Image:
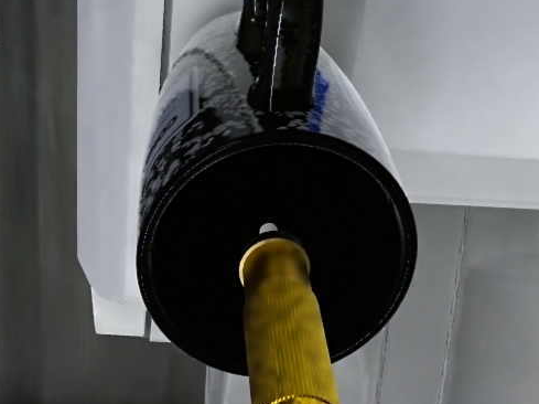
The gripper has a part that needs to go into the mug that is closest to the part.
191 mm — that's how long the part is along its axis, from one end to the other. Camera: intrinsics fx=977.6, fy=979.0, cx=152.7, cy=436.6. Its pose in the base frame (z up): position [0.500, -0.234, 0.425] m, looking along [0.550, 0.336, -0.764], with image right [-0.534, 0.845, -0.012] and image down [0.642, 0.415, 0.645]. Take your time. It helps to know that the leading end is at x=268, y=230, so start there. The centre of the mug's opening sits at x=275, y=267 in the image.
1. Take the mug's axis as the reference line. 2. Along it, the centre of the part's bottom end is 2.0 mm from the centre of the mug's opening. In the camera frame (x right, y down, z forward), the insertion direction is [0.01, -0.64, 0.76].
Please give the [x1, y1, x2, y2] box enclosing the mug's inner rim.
[147, 145, 407, 371]
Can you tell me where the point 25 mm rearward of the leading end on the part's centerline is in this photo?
x=274, y=272
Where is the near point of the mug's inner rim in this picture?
x=256, y=146
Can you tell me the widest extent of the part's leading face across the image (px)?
19
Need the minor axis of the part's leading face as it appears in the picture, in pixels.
16
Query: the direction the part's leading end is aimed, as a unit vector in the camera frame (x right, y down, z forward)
[0.02, -0.63, 0.78]
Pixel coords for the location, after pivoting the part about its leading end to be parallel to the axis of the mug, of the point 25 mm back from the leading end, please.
x=275, y=273
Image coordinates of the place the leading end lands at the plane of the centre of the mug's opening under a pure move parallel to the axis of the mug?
x=268, y=227
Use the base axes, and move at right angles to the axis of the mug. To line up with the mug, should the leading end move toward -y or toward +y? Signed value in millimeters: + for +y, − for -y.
+10
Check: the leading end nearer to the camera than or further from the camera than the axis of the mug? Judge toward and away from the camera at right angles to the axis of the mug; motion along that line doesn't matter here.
Nearer
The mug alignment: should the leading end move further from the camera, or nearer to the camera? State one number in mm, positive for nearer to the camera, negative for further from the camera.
-14
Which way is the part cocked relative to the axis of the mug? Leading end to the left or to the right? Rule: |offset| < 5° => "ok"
ok
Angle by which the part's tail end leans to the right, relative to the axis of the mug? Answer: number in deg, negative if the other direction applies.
0
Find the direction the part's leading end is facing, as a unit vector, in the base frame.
[0.01, 0.02, -1.00]
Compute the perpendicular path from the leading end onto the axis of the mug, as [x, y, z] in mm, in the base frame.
[9.9, 10.3, 0.0]
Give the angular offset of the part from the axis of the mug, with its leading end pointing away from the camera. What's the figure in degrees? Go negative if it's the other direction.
+1
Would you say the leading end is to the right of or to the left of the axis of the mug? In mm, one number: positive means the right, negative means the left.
0
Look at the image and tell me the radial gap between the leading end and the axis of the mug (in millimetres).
14
